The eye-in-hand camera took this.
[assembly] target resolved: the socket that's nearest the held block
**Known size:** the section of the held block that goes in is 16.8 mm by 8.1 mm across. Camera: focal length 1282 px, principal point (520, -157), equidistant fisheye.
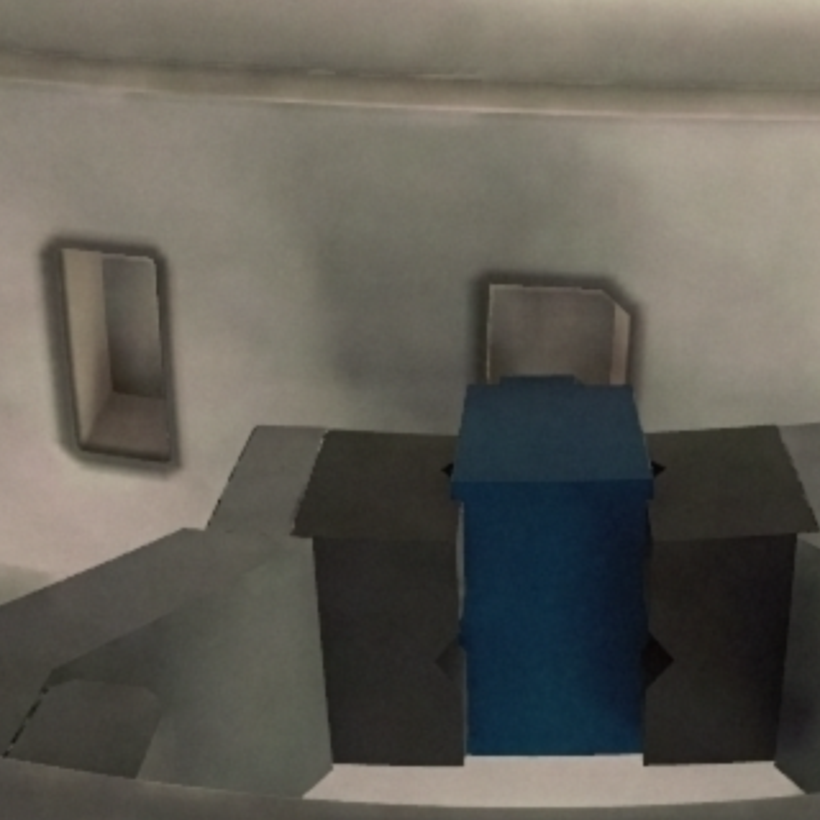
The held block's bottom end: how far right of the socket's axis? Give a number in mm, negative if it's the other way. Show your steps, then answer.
Leading end at (551, 468), socket at (556, 394)
Gap along the axis ≈ 4.6 mm
Pushed straight in, it lands at (550, 438)
Its miss has a component of 6.9 px left
Scale that way ≈ 12.16 px/mm
Offset = 6.9 / 12.16 = 0.6 mm
Answer: -0.6

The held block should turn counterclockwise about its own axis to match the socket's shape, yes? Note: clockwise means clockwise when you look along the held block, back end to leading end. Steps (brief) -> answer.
Across its leading end, its midline runs from (501, 469) to (600, 467)
Matched to the socket, that would run from (501, 467) to (600, 469)
So it's rolled about 3° counterclockwise
Answer: no

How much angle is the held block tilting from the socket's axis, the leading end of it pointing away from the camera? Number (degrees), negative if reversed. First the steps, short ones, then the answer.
Leading end at (551, 468)
20 mm back along its center line: (554, 586)
If it were straight, that would be at (555, 628)
The difference has a component of 38.8 px toward the camera
At about 10.93 px/mm, that's 38.8 / 10.93 = 3.5 mm
Its back end leans asin(3.5 / 20) = 10° that way, so its leading end points away from the camera
Answer: 10

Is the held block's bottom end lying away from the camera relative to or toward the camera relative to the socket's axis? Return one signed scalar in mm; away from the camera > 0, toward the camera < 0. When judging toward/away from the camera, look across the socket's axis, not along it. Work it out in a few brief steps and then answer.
Leading end at (551, 468), socket at (556, 394)
Gap along the axis ≈ 4.6 mm
Pushed straight in, it lands at (550, 438)
Its miss has a component of 44.1 px away from the camera
Scale that way ≈ 9.99 px/mm
Offset = 44.1 / 9.99 = 4.4 mm
Answer: 4.4

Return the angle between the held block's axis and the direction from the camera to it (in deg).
24°

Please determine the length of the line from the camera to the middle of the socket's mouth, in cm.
10.8 cm

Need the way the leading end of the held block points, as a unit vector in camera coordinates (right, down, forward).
[0.01, 0.07, 1.00]
